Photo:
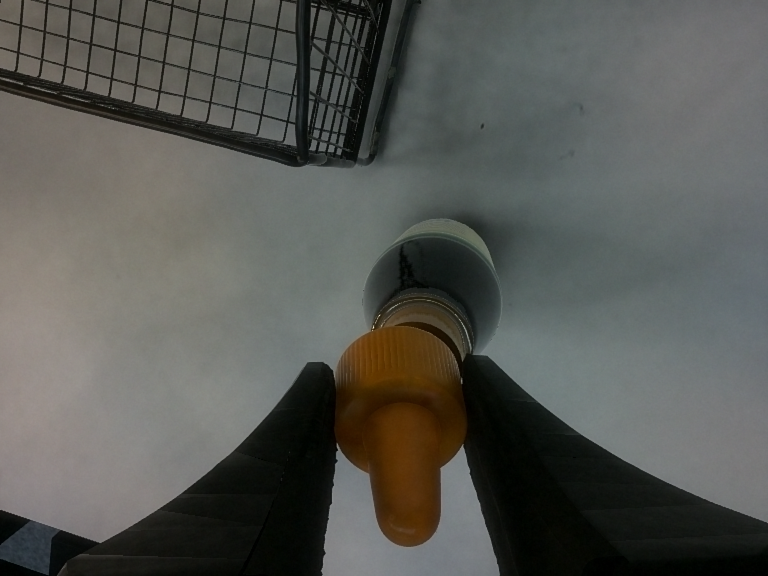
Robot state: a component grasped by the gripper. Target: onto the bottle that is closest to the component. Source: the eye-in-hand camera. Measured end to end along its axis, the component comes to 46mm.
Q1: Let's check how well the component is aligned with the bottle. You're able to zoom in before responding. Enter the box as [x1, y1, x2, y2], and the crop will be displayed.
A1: [260, 246, 590, 576]
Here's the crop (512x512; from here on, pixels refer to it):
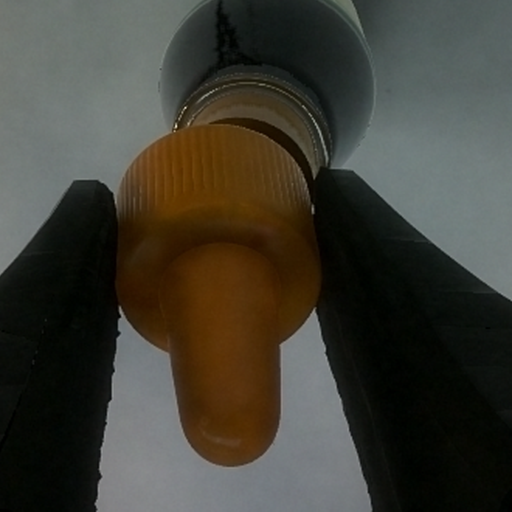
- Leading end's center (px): (212,205)
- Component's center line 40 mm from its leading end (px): (229,406)
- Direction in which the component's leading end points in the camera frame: [-0.03, -0.43, 0.90]
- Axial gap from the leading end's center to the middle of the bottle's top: 7.7 mm
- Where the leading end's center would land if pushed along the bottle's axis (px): (217,187)

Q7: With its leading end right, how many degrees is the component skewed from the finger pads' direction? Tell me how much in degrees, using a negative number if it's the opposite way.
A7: 0

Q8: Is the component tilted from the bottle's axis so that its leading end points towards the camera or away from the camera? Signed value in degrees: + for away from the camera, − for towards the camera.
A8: -10

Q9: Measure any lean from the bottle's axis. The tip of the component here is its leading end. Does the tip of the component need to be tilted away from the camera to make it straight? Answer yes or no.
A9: yes

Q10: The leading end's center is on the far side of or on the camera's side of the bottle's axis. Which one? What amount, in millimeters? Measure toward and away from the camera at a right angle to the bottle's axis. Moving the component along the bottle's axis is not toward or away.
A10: Far side, 1.3 mm

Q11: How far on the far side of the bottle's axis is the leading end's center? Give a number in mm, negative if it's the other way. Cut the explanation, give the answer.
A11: 1.3

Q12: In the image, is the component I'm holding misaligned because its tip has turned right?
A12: No

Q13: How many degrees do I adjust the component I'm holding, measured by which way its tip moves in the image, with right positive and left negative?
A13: 13°

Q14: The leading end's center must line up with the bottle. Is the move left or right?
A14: Right

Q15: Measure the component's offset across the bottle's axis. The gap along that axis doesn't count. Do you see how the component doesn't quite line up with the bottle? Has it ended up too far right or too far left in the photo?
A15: It's ended up too far left.
